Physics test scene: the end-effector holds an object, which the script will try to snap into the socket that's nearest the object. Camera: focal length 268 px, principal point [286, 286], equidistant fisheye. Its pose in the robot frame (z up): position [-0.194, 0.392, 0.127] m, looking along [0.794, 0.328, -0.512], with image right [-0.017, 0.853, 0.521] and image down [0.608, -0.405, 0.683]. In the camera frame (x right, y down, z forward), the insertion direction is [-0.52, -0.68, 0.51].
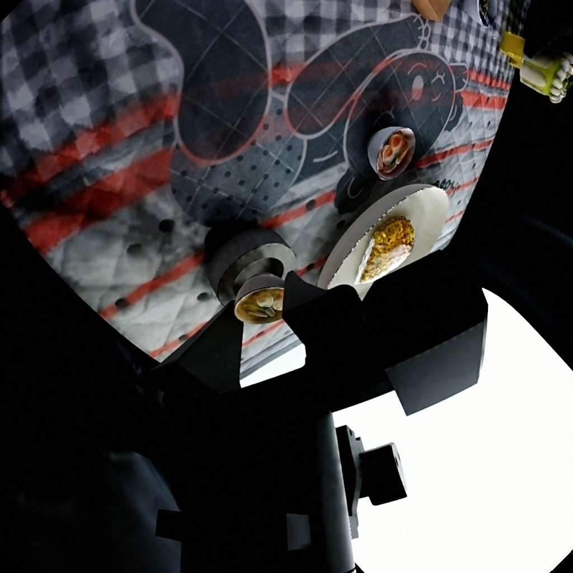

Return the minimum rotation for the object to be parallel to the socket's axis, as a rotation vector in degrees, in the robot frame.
[-18, -1, 0]
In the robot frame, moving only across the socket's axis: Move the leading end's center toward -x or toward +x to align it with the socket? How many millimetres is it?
2.4 mm +x
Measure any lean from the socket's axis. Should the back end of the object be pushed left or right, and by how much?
Right, 18°
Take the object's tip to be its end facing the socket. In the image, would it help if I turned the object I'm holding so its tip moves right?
No
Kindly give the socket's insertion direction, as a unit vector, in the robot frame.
[0.00, 0.00, -1.00]
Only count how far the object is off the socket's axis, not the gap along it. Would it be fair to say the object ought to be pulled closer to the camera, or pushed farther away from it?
pushed
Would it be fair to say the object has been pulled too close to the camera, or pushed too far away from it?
pulled
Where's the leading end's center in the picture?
[261, 282]
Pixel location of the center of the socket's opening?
[259, 280]
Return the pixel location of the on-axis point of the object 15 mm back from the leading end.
[265, 300]
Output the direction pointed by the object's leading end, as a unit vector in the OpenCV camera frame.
[-0.22, -0.79, 0.58]
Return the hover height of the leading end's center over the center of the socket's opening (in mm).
4.6
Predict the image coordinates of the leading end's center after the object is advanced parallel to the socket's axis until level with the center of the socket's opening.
[258, 278]
